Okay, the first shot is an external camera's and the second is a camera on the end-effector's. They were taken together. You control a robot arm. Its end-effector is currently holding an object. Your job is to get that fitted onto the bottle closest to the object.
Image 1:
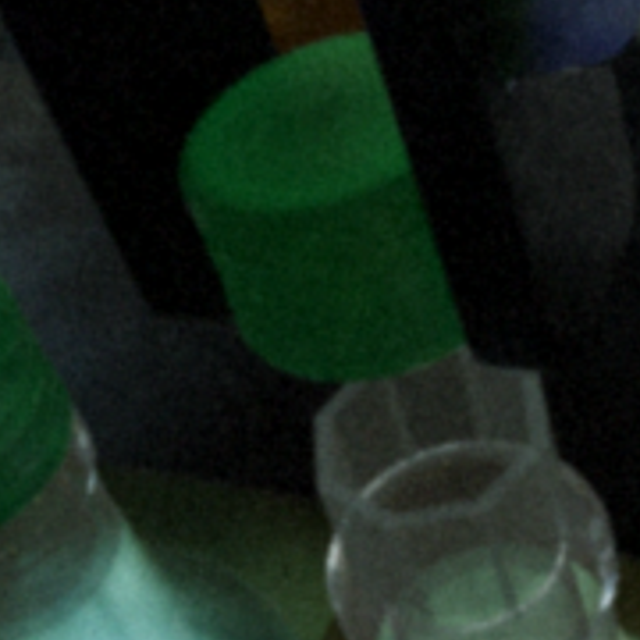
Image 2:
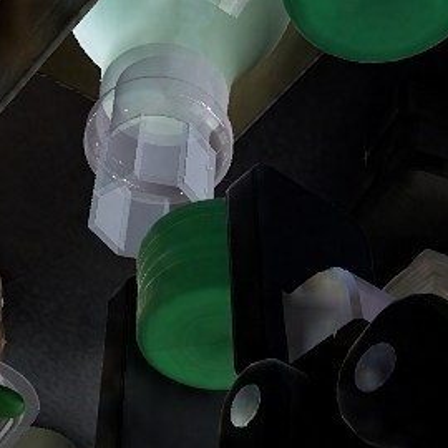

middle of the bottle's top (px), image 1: [427, 428]
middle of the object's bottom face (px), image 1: [387, 286]
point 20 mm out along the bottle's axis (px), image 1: [370, 249]
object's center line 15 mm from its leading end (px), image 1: [335, 145]
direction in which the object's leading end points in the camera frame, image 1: [0.31, 0.73, 0.61]
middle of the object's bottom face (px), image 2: [220, 252]
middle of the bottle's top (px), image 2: [149, 219]
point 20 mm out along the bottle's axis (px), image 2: [138, 316]
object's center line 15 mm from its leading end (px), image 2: [222, 325]
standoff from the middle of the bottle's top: 6 mm
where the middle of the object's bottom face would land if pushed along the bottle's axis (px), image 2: [221, 226]
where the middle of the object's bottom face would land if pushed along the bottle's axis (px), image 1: [402, 333]
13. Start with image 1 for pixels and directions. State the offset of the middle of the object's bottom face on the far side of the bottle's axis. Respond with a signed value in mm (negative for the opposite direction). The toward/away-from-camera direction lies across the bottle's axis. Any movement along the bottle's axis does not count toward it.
11
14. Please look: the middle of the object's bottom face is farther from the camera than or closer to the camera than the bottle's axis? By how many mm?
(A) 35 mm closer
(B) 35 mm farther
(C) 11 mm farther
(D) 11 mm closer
C
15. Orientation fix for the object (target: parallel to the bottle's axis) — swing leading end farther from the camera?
yes
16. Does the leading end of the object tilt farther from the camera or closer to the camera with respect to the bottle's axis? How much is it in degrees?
closer, 3°
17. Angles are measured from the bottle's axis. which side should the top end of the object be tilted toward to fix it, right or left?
right
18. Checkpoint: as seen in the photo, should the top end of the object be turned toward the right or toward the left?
right
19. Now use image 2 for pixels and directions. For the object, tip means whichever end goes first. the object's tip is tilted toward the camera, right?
no
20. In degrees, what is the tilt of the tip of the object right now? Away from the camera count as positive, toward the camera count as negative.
+2°
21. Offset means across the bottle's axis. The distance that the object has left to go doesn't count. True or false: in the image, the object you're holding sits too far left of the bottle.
False
